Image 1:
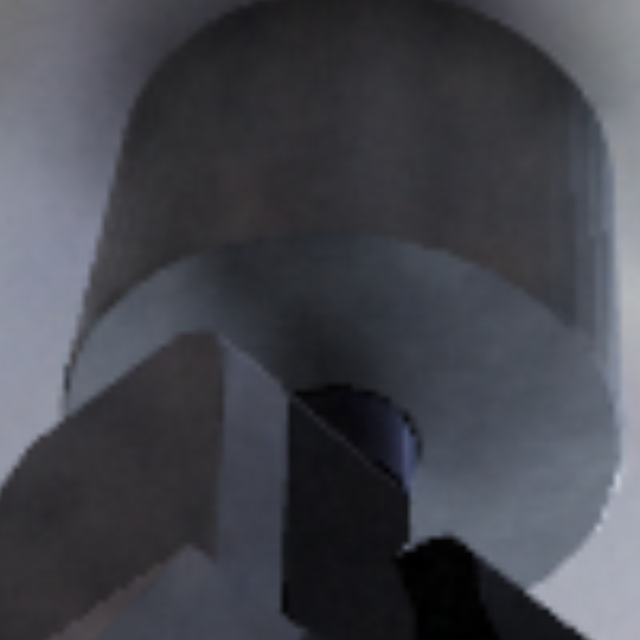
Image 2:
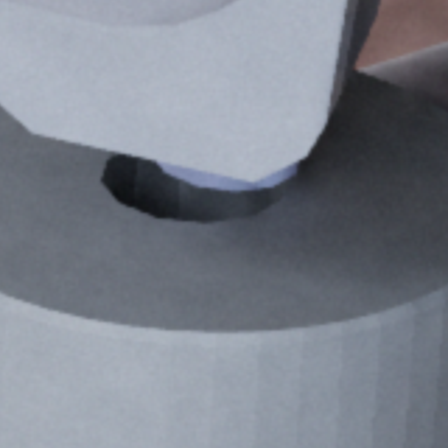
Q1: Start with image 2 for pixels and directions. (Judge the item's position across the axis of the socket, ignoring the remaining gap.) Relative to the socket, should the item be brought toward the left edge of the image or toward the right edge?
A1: It should be brought toward the left edge.
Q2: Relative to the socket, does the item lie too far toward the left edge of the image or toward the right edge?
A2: It lies too far toward the right edge.
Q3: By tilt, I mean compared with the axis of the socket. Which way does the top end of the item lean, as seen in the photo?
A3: Right
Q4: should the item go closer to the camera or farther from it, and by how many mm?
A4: closer to the camera, 0.7 mm
